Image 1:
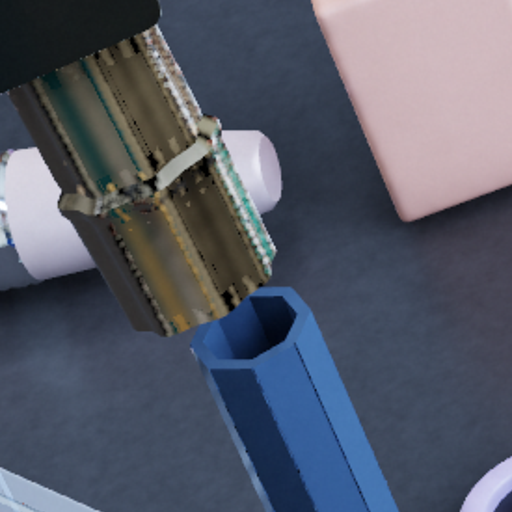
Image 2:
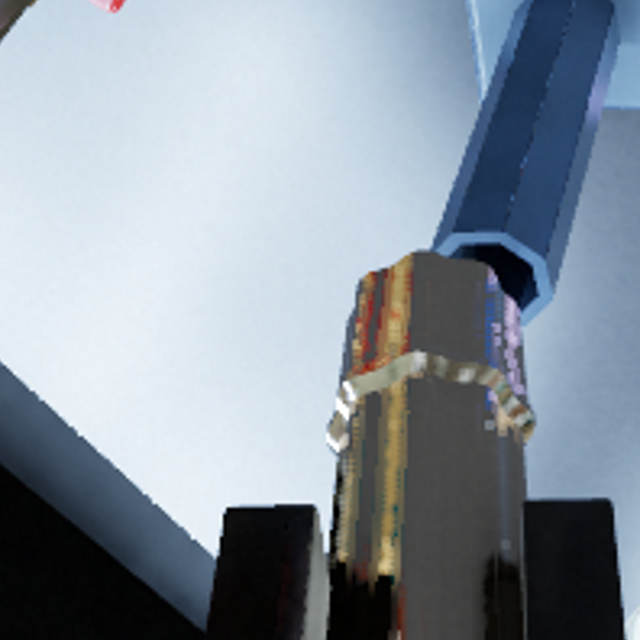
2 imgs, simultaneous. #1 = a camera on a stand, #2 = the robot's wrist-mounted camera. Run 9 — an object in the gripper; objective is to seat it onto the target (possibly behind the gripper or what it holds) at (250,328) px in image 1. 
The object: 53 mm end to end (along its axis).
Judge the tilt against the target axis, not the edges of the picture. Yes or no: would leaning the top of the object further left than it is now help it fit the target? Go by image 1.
no
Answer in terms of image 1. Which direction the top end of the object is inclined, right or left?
It is inclined to the left.
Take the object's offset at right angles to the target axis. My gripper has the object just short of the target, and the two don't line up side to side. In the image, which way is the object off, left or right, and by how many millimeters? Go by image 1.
Left, 2.7 mm
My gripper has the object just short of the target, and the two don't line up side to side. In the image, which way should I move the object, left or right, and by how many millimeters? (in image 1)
Right, 2.7 mm
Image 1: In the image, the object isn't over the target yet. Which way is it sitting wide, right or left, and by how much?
Left, 2.7 mm
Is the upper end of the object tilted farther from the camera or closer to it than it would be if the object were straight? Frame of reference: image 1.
farther
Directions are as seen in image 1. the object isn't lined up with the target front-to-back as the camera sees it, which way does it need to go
back, away from the camera
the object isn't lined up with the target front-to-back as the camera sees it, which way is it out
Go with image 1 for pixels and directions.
forward, toward the camera
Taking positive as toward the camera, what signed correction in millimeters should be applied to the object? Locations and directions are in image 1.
-3.5 mm
